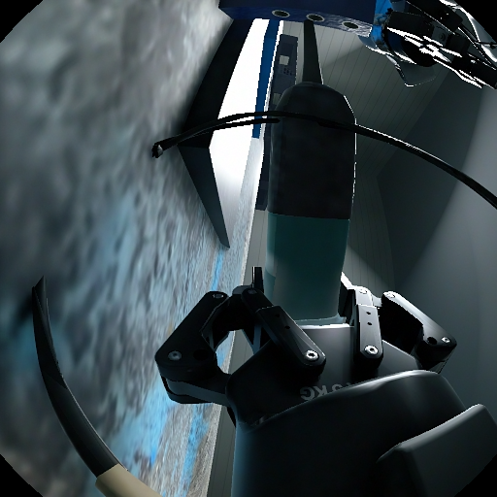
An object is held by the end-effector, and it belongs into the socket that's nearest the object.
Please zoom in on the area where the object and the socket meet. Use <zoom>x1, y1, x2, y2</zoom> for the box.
<zoom>260, 0, 360, 100</zoom>
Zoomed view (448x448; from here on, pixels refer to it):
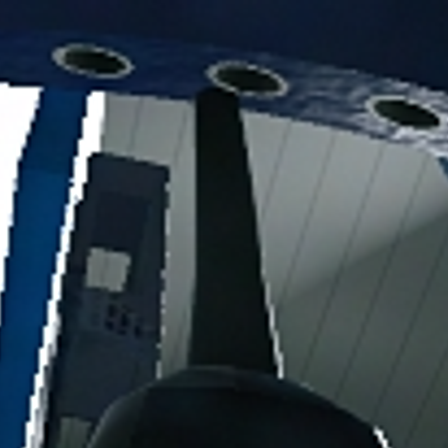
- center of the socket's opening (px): (247, 80)
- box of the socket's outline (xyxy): [213, 66, 281, 94]
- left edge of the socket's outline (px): (213, 72)
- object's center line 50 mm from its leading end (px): (232, 329)
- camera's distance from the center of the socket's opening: 19.6 cm
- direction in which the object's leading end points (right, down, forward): [0.03, -0.96, -0.27]
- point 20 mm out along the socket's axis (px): (229, 174)
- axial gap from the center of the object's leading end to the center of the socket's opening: 6 mm
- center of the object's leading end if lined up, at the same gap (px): (242, 106)
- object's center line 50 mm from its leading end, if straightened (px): (167, 352)

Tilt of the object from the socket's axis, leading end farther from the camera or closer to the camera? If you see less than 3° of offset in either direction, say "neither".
farther

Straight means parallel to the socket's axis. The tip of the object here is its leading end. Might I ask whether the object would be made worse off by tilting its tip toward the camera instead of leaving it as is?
No

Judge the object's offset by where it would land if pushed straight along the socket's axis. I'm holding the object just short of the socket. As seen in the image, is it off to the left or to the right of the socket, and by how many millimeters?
To the left, 4 mm

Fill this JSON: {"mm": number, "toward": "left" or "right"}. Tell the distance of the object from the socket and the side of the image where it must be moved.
{"mm": 4, "toward": "right"}

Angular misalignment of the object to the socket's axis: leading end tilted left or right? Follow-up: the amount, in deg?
left, 10°

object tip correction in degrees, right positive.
10
